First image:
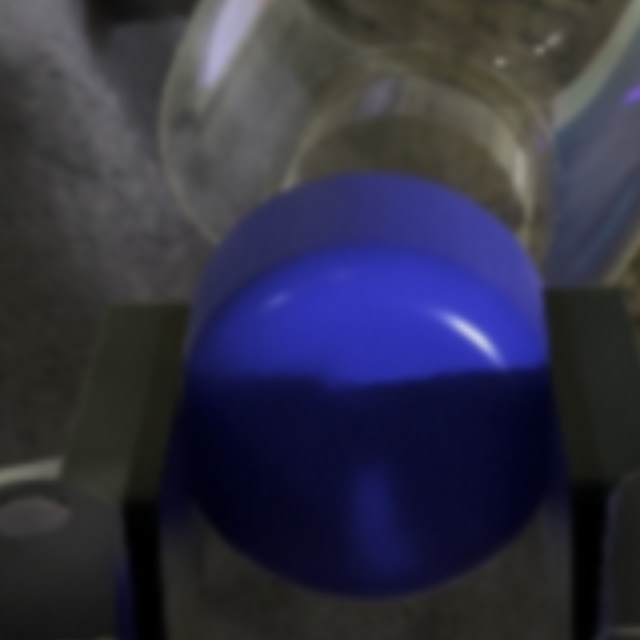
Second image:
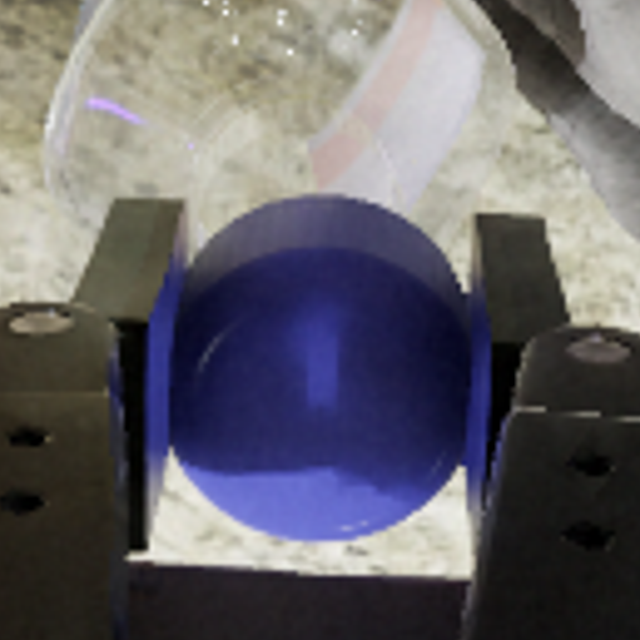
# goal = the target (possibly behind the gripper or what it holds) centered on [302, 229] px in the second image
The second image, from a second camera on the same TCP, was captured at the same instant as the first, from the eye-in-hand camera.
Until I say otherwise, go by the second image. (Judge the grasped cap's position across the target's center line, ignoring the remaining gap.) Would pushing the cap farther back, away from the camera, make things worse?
Yes
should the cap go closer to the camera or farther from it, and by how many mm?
closer to the camera, 1.7 mm
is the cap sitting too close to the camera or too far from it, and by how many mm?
too far from the camera, 1.7 mm
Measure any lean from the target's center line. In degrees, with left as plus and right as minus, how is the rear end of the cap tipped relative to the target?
+5°
